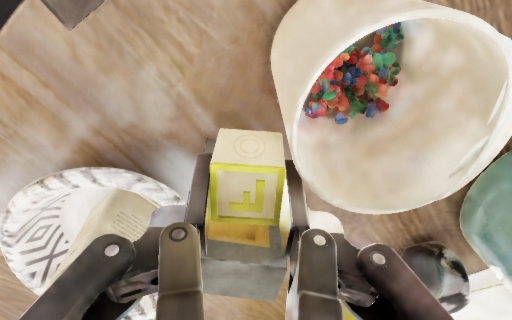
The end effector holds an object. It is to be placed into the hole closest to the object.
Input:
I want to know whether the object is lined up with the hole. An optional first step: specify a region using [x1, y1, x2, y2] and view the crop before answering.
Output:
[100, 80, 320, 300]
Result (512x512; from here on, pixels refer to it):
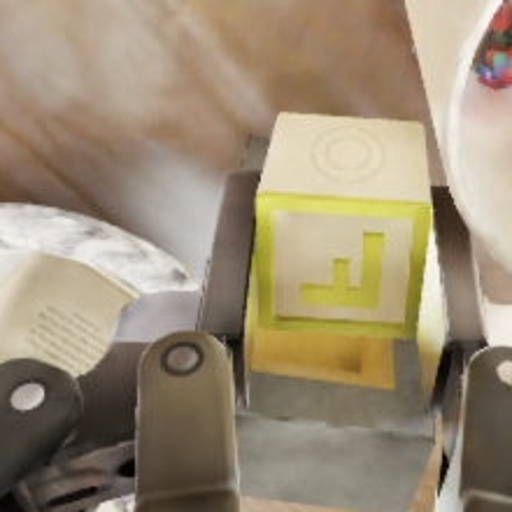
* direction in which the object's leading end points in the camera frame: [-0.07, 0.85, 0.52]
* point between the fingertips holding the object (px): (340, 214)
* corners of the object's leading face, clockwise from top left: (278, 231), (411, 240), (416, 341), (257, 330)
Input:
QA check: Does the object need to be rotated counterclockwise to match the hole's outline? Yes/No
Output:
Yes
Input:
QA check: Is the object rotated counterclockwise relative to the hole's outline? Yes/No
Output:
No
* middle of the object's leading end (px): (341, 281)
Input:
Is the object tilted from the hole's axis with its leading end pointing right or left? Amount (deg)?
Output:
right, 8.3°
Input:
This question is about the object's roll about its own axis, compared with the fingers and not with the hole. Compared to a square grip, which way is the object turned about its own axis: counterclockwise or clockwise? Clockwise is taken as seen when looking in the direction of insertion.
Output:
clockwise
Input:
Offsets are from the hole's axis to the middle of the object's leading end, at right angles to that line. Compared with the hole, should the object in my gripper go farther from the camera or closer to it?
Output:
It should go farther from the camera.
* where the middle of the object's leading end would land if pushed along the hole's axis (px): (323, 351)
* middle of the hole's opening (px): (312, 313)
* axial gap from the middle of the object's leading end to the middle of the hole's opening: 19 mm
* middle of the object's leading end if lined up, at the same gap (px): (329, 245)
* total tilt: 8.3°
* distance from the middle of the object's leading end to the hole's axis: 11 mm
